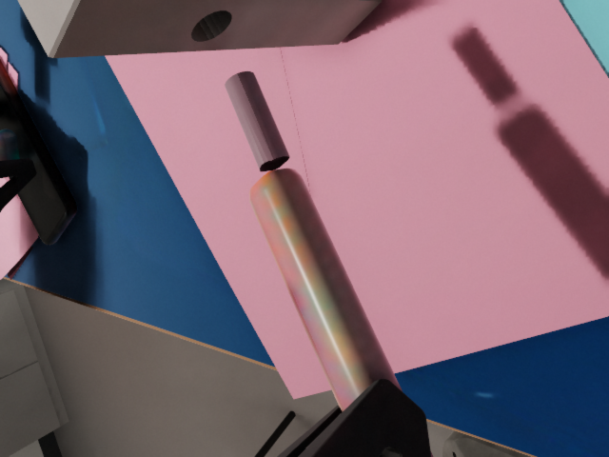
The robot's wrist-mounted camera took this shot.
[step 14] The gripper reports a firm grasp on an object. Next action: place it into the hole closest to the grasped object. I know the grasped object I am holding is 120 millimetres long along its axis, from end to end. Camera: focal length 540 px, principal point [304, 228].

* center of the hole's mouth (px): [211, 26]
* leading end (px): [239, 80]
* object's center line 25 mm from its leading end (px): [275, 159]
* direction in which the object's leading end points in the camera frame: [-0.40, -0.89, 0.21]
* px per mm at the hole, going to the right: 3.8
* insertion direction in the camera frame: [-0.50, -0.86, 0.09]
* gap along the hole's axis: 13.5 mm
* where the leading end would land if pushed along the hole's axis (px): [216, 39]

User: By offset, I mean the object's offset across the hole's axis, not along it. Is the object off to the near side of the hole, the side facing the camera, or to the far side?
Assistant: far

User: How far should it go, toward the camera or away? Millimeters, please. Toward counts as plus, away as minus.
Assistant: +7.4 mm

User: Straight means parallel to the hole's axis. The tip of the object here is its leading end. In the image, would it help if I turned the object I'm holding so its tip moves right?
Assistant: No

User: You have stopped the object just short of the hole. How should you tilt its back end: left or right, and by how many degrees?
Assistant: Right, 5°

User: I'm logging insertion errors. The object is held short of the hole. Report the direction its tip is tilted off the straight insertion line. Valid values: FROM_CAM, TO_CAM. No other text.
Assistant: FROM_CAM

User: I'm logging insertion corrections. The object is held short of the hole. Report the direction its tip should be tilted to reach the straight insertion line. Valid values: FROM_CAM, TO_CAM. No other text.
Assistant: TO_CAM
